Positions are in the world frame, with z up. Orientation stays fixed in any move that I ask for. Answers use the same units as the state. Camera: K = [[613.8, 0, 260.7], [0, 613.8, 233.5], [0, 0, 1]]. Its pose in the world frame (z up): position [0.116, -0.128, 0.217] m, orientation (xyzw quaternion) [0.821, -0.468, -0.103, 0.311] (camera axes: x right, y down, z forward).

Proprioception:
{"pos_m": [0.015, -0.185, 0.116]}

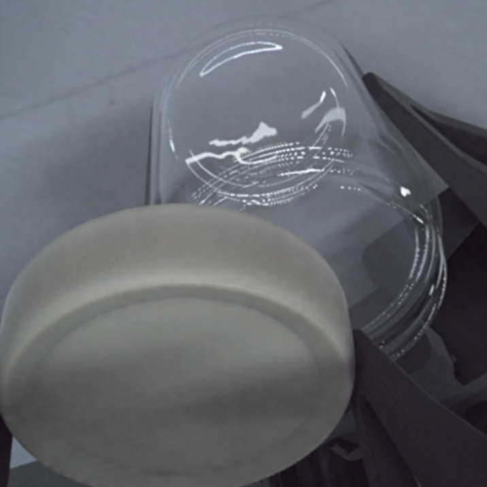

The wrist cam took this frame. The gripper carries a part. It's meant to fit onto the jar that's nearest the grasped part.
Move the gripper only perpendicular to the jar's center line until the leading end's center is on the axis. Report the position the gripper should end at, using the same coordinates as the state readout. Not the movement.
[0.037, -0.210, 0.116]
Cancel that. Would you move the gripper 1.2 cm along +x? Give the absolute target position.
[0.027, -0.185, 0.116]
